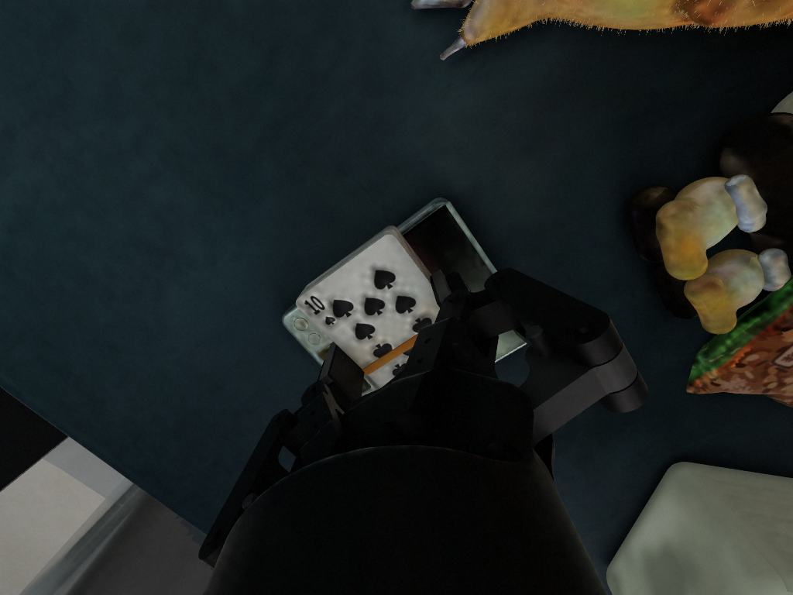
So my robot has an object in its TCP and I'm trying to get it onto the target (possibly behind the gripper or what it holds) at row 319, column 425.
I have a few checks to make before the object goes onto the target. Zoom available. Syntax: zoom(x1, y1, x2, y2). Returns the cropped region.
zoom(170, 80, 650, 560)
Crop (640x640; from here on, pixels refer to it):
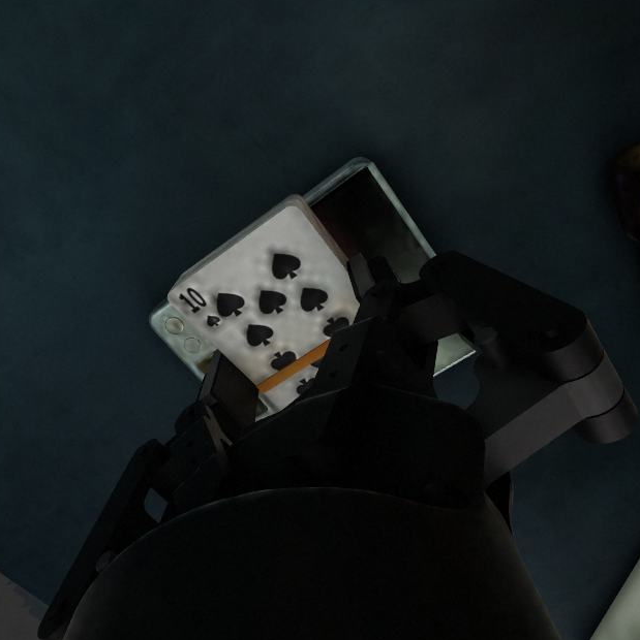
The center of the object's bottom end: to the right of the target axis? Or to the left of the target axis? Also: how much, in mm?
Left, 17.0 mm
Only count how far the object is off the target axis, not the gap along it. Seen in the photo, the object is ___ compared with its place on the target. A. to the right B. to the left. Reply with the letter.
B
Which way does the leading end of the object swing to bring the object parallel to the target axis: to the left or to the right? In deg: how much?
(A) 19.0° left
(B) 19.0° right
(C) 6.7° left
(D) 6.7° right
D
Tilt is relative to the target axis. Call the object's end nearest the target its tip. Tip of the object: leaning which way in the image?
Left
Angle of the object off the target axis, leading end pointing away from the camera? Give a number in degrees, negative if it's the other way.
-8.8
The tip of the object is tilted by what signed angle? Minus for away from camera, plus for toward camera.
+8.8°
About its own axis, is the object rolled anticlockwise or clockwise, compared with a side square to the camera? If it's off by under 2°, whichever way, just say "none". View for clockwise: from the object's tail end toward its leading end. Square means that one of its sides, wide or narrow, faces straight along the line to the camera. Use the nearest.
Anticlockwise
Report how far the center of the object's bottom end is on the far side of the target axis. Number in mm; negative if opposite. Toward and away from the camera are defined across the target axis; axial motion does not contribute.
-10.8
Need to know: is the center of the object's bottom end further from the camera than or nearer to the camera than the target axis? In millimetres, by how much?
Nearer, 10.8 mm
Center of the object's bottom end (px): (300, 311)
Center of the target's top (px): (340, 318)
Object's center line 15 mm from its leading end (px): (304, 332)
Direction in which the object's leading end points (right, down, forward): [-0.09, -0.48, 0.87]
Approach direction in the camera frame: [0.03, -0.35, 0.94]
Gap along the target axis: 16.3 mm
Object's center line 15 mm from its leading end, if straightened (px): (299, 327)
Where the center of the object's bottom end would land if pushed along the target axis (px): (302, 297)
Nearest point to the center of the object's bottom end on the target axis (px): (342, 334)
